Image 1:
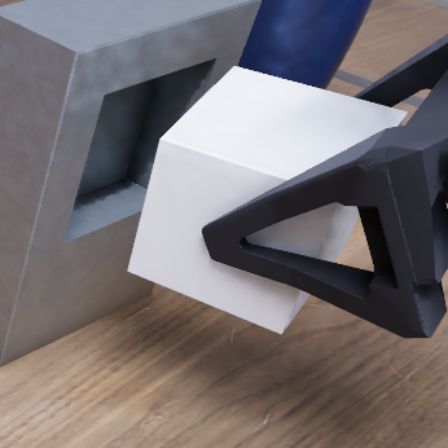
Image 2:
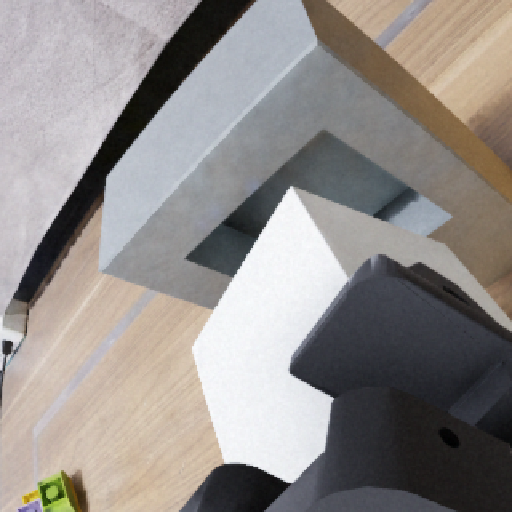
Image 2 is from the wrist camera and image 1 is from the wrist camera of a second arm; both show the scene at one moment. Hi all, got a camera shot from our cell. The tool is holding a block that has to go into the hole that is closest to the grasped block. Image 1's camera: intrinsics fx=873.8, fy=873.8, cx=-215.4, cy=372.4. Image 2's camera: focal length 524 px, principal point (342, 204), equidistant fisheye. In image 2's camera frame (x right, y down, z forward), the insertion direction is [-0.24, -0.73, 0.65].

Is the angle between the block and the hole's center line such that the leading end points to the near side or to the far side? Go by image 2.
far side
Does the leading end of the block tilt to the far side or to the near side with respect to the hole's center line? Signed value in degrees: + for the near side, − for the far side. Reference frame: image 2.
-10
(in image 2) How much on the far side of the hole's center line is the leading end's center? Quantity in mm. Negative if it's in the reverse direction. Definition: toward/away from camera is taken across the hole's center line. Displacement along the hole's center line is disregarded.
-1.0
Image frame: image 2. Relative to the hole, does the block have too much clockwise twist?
No.
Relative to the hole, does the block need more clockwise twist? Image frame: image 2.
Yes.
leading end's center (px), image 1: (179, 171)
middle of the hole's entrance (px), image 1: (138, 153)
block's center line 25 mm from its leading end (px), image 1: (238, 191)
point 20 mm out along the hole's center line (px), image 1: (174, 173)
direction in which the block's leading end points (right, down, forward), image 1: [-0.74, -0.44, 0.51]
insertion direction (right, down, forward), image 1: [-0.54, -0.58, 0.61]
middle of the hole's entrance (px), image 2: (323, 237)
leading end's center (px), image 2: (323, 295)
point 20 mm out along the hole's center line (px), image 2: (336, 284)
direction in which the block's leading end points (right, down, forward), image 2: [-0.39, -0.54, 0.75]
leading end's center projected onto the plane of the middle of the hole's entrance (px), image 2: (308, 239)
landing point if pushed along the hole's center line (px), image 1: (134, 147)
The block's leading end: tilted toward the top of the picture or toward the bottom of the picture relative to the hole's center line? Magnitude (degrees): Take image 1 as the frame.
9° down
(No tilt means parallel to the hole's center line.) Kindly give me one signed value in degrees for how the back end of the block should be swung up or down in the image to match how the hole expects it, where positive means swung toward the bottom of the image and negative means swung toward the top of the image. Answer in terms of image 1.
+9°
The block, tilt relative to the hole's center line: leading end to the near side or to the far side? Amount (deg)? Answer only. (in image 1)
12° to the near side
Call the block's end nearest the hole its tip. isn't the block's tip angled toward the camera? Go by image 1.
yes
